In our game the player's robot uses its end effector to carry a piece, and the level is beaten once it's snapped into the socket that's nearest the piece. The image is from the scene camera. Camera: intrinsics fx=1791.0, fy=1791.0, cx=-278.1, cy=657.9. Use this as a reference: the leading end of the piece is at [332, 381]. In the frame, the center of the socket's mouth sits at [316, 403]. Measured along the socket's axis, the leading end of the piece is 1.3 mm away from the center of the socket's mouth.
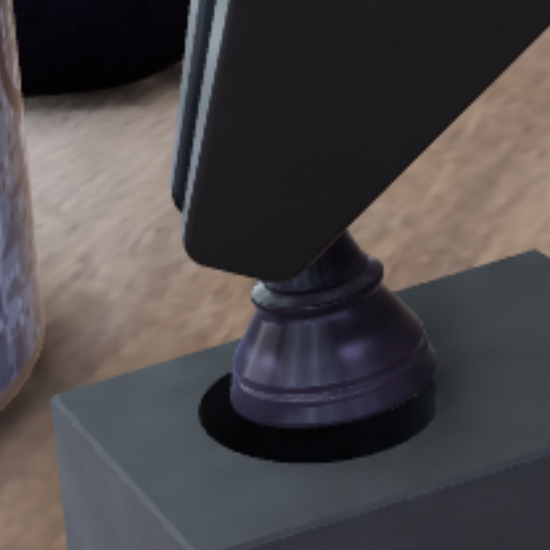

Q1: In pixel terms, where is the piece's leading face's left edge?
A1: [230, 398]

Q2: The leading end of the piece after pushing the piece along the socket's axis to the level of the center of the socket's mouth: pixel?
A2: [332, 392]

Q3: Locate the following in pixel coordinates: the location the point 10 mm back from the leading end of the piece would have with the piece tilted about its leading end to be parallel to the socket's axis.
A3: [331, 291]

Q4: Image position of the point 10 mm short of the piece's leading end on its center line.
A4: [317, 290]

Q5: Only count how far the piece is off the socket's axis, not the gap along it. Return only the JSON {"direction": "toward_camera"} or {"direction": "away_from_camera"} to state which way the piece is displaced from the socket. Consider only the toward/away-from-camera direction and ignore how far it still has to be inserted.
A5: {"direction": "away_from_camera"}

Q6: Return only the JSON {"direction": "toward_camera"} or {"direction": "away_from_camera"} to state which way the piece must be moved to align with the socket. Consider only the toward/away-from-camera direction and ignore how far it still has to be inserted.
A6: {"direction": "toward_camera"}

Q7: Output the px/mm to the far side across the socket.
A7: 4.9

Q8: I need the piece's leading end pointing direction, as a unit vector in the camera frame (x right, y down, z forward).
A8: [0.31, 0.82, 0.48]

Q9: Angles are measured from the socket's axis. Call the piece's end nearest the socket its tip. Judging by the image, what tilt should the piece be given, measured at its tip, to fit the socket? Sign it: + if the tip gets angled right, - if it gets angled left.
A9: -7°

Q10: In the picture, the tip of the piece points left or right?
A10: right

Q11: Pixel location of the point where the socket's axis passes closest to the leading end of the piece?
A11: [316, 391]

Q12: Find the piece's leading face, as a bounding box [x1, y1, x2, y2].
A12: [231, 335, 438, 429]

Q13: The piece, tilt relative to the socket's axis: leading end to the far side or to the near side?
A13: Near side
